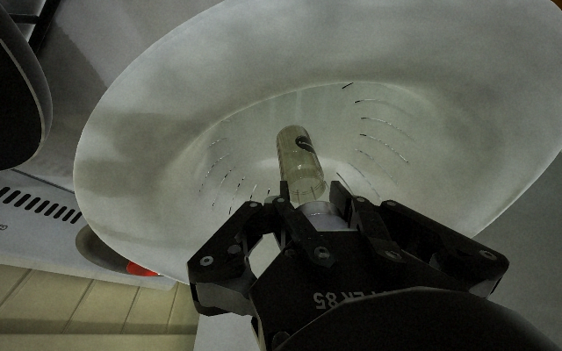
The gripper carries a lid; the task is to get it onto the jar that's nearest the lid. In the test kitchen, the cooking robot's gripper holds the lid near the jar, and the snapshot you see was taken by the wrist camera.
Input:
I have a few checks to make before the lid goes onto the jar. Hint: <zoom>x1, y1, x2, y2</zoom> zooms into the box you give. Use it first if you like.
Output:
<zoom>270, 150, 370, 250</zoom>
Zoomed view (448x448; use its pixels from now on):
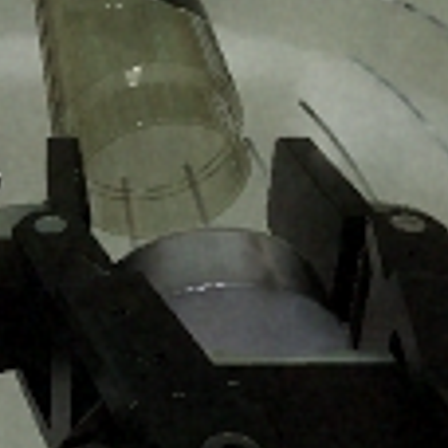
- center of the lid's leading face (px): (202, 321)
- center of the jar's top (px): (161, 183)
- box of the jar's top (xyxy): [70, 119, 251, 239]
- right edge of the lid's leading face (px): (325, 292)
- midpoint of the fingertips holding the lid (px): (172, 177)
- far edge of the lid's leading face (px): (222, 399)
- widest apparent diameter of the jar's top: 184 px
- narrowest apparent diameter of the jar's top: 116 px
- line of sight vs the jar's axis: 51 deg
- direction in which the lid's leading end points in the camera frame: [-0.04, -0.52, 0.86]
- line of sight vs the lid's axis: 47 deg
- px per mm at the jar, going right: 4.8
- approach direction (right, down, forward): [-0.09, -0.69, 0.71]
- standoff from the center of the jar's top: 33.5 mm
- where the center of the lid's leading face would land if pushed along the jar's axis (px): (166, 181)
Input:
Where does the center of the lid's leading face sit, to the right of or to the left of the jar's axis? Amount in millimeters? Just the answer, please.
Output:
right, 1.2 mm
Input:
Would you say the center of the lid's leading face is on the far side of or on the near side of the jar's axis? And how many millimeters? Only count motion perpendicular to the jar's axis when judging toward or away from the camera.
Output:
near side, 0.2 mm
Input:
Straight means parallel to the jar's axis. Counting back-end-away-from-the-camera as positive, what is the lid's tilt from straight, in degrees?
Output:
-13 degrees
